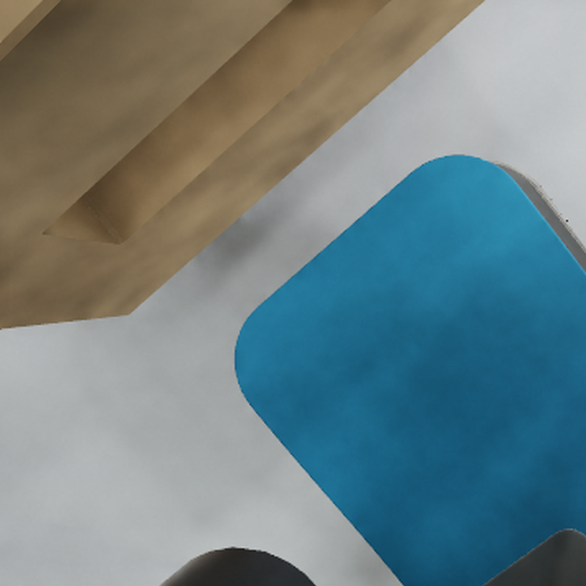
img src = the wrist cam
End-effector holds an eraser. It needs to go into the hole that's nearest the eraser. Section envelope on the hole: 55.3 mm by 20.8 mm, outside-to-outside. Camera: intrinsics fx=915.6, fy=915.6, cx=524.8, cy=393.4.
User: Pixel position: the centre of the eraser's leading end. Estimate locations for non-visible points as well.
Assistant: (348, 238)

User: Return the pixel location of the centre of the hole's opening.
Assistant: (221, 114)

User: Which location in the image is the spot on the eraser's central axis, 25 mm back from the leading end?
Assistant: (456, 374)

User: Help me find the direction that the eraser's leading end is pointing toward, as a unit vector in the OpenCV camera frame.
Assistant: [-0.62, -0.78, -0.03]

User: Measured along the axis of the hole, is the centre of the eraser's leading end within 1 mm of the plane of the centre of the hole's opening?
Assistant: No

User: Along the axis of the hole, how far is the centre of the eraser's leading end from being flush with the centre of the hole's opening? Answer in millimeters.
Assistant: 22.0 mm

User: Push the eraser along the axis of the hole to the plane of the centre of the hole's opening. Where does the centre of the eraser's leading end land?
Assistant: (253, 116)

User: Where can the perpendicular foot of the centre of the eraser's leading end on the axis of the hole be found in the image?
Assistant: (323, 243)

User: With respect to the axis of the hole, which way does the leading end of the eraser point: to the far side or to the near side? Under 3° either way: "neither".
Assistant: neither

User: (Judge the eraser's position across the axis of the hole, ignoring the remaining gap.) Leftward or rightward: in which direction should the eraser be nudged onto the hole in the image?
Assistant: Leftward

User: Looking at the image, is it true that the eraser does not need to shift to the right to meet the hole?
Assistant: Yes

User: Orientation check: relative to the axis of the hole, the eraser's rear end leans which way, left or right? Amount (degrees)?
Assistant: 0°

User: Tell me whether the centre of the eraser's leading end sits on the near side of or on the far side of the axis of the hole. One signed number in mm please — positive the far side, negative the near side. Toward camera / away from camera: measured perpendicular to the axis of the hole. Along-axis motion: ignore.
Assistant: 7.4
